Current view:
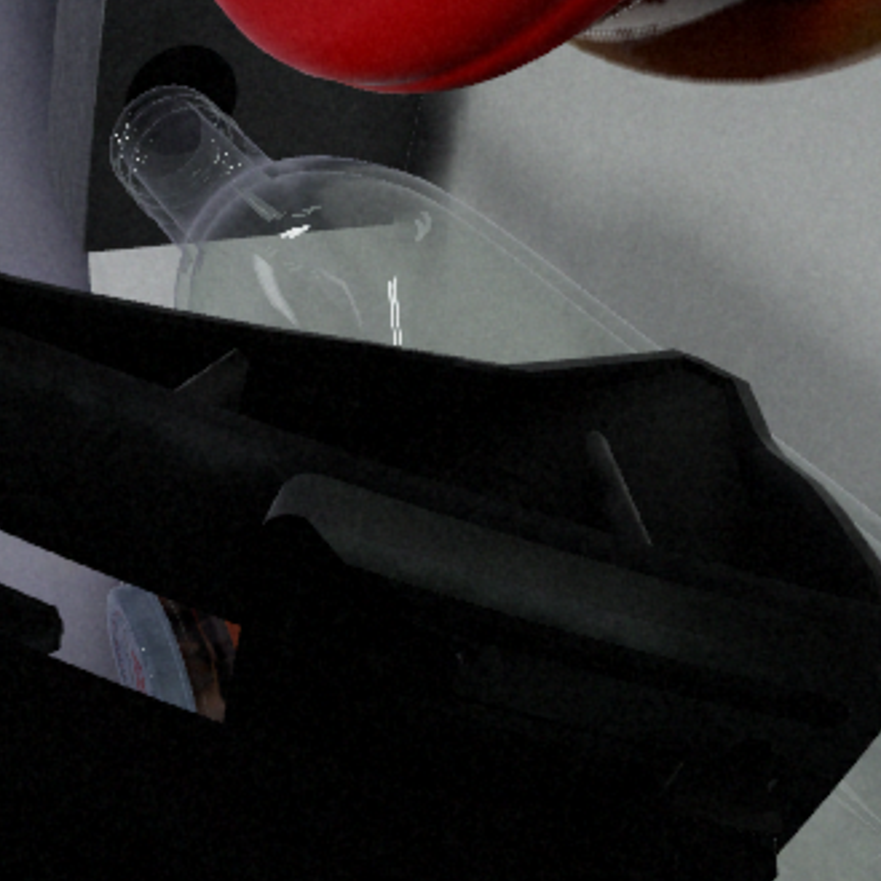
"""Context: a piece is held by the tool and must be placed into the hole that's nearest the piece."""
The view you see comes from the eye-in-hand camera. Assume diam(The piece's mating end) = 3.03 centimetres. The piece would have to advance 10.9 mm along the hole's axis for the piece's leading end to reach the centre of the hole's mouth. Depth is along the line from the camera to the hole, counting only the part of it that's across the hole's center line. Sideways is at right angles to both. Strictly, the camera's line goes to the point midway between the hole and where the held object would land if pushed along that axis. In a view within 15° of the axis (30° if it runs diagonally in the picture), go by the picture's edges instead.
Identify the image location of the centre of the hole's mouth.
(181,101)
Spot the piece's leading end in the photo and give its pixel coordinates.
(161,137)
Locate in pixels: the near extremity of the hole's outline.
(151,57)
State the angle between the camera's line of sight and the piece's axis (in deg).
35
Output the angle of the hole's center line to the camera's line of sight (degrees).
30
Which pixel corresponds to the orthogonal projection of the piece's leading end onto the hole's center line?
(195,118)
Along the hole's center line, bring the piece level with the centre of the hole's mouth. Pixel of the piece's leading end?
(149,119)
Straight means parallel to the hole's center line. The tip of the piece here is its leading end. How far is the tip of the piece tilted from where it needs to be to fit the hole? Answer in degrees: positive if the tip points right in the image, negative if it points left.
-5°
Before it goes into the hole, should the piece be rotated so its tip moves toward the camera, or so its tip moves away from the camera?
It should be rotated so its tip moves away from the camera.
